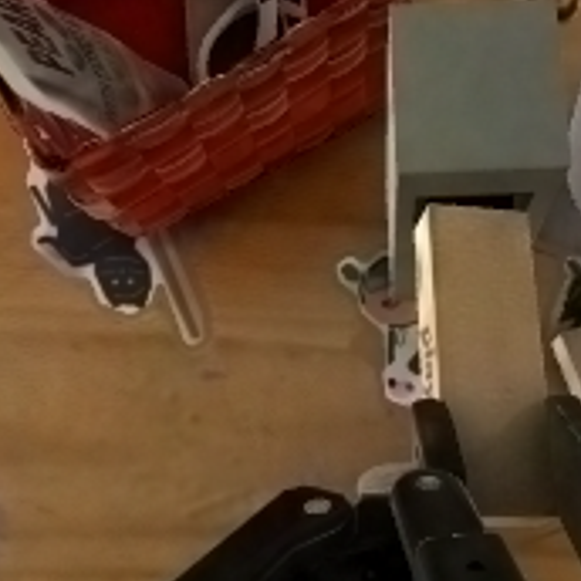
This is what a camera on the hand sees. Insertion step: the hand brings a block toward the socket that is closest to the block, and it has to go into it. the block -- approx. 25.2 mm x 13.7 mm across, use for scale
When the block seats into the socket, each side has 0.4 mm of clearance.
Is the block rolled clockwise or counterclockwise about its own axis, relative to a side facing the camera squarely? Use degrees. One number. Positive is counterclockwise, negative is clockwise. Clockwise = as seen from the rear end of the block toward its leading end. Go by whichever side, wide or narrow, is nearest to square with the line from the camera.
-20
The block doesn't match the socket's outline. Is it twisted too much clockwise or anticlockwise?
clockwise
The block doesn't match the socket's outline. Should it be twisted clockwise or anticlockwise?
anticlockwise
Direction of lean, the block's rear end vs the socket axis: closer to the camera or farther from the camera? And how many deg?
closer, 8 degrees
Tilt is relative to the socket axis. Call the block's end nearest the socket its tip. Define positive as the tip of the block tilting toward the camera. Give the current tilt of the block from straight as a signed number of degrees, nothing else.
-8
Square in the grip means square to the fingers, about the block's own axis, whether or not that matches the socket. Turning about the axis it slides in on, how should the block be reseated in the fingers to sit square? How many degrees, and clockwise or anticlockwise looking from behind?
10 degrees anticlockwise
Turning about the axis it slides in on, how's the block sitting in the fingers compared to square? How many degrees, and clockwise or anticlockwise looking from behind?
10 degrees clockwise
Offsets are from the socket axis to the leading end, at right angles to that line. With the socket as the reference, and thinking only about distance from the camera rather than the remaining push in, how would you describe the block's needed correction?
Further from the camera
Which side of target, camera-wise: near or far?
Near.
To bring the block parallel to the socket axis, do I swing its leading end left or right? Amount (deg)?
0 degrees
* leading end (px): (469, 221)
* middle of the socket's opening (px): (471, 208)
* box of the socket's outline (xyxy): [422, 194, 524, 221]
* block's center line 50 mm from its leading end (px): (484, 414)
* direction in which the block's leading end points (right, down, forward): [-0.02, -0.94, 0.34]
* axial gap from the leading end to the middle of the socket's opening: 10.2 mm
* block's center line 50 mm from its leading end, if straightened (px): (483, 420)
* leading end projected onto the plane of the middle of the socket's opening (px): (467, 183)
